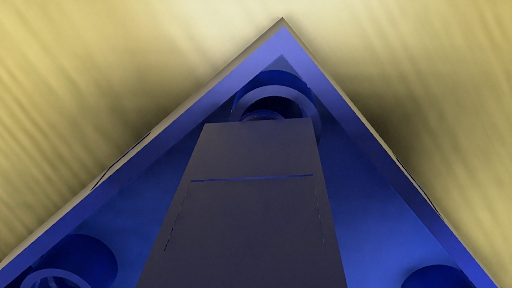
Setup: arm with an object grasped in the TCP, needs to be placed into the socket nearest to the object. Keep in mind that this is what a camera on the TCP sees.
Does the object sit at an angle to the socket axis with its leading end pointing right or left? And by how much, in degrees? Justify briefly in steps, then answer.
Leading end at [263, 137]
50 mm back along its center line: [257, 211]
If it were straight, that would be at [259, 207]
The difference has a component of 1.2 px left
At about 4.2 px/mm, that's 1.2 / 4.2 = 0.3 mm
Its rear end leans asin(0.3 / 50) = 0° that way
Final answer: 0°
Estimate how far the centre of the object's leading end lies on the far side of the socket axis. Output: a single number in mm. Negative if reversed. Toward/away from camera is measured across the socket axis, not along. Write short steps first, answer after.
Leading end at [263, 137], socket at [274, 131]
Gap along the axis ≈ 0.8 mm
Pushed straight in, it lands at [263, 136]
Its miss has a component of 5.9 px away from the camera
Scale that way ≈ 2.81 px/mm
Offset = 5.9 / 2.81 = 2.1 mm
Final answer: +2.1
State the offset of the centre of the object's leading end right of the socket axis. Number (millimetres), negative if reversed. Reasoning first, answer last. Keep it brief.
Leading end at [263, 137], socket at [274, 131]
Gap along the axis ≈ 0.8 mm
Pushed straight in, it lands at [263, 136]
Its miss has a component of 10.9 px left
Scale that way ≈ 2.97 px/mm
Offset = 10.9 / 2.97 = 3.7 mm
Final answer: -3.7
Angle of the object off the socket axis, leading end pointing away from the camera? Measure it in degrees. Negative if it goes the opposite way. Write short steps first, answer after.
If it were straight, the object would be seen about 19° from end-on
It's seen about 21° from end-on
Its rear end leans 21 - 19 = 2° away from the camera, so its leading end points towards the camera
Final answer: -2
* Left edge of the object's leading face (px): [232, 136]
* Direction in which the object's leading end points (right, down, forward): [0.04, -0.37, 0.93]
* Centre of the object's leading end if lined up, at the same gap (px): [274, 131]
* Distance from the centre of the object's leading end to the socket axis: 4.2 mm
